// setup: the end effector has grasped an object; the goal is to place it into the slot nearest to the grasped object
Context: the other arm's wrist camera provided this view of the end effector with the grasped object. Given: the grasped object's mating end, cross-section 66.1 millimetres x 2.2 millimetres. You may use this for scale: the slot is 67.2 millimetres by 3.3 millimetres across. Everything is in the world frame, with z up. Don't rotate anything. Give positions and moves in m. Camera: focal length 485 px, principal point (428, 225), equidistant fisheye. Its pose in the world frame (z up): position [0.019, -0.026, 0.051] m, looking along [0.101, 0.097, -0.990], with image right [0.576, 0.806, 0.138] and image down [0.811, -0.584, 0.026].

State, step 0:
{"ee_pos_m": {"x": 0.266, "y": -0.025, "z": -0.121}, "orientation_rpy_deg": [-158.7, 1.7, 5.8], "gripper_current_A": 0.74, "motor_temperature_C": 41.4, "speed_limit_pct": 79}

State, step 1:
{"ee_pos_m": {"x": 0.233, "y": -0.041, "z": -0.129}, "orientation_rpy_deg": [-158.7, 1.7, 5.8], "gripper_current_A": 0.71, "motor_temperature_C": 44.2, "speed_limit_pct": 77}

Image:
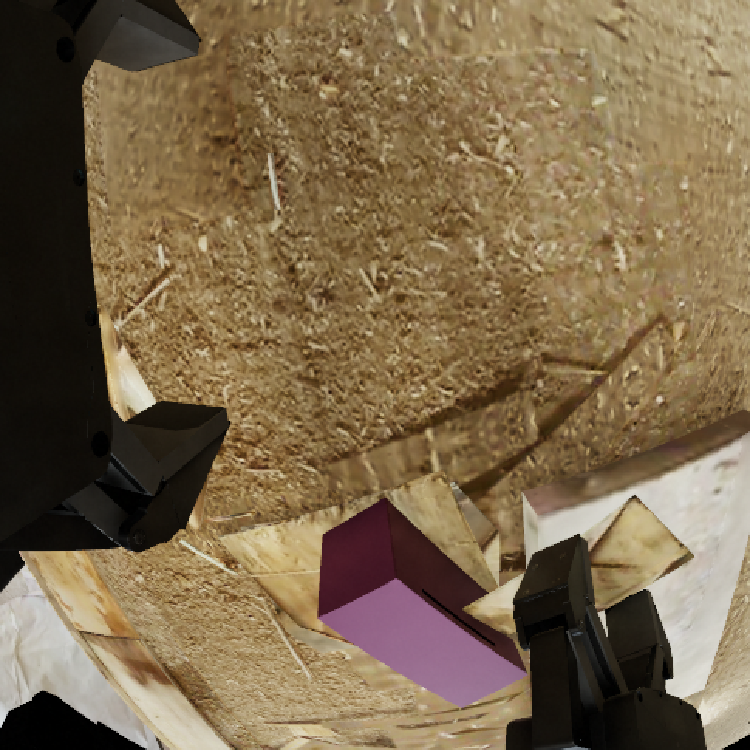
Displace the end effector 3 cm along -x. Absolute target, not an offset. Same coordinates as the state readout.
{"x": 0.203, "y": -0.041, "z": -0.129}
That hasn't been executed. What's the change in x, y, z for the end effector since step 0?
{"x": -0.033, "y": -0.016, "z": -0.008}
